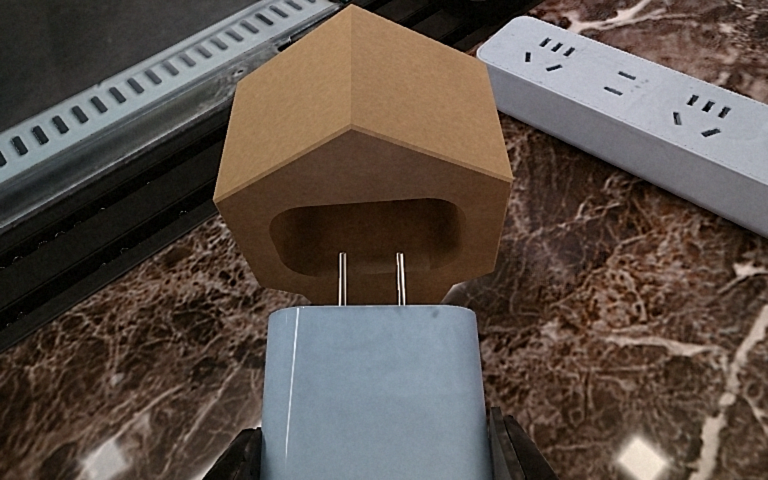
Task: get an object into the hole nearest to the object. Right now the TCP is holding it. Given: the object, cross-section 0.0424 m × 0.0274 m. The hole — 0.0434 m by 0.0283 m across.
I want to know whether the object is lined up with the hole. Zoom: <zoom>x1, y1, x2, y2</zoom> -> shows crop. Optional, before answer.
<zoom>170, 100, 550, 480</zoom>
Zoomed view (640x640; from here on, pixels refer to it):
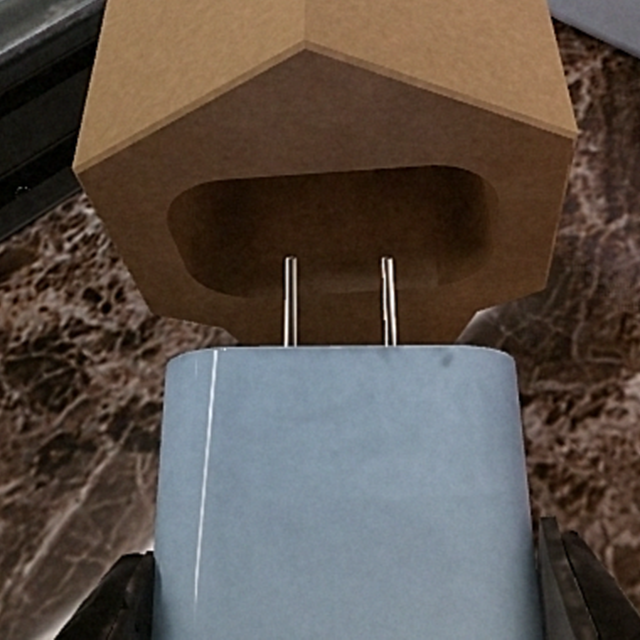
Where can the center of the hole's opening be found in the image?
[336, 238]
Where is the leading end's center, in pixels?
[338, 260]
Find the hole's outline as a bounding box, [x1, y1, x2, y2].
[166, 165, 497, 298]
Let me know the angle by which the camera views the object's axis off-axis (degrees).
68°
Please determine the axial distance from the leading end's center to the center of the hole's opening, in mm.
2 mm
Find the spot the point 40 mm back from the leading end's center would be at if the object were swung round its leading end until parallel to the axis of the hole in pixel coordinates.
[345, 569]
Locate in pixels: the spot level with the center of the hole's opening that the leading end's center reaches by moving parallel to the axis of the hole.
[338, 245]
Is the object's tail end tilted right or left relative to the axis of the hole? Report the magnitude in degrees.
0°
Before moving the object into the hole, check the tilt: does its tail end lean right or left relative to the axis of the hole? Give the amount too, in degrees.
0°
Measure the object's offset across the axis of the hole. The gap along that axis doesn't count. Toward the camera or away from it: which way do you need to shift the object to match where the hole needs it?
Toward
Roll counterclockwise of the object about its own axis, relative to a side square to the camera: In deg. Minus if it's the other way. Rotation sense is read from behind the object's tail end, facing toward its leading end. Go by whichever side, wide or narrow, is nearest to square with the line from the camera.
-3
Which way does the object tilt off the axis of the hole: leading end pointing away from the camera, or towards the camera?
Towards
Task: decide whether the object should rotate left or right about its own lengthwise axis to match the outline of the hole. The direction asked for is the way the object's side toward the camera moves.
Left
